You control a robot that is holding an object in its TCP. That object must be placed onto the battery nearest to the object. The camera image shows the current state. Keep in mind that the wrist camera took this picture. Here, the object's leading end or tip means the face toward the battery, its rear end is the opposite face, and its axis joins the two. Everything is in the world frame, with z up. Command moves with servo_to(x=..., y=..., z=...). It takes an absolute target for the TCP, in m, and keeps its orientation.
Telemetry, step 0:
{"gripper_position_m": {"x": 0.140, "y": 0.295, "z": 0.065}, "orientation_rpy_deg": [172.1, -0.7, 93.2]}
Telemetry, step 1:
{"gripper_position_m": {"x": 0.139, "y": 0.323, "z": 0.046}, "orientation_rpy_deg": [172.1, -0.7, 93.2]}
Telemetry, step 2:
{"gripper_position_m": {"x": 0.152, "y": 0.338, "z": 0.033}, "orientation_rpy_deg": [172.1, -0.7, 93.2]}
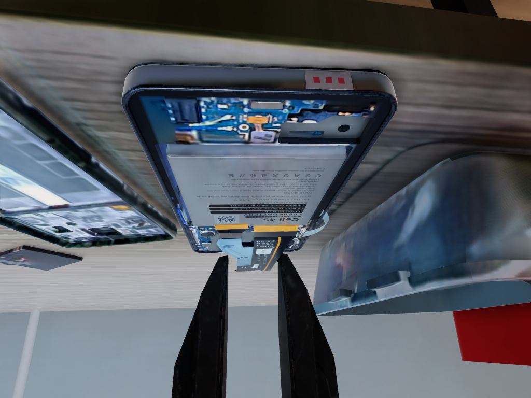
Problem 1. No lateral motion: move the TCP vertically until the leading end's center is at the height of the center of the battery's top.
servo_to(x=0.152, y=0.338, z=0.011)
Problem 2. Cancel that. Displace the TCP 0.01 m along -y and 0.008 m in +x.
servo_to(x=0.160, y=0.328, z=0.033)
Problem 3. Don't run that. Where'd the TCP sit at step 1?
{"x": 0.139, "y": 0.323, "z": 0.046}
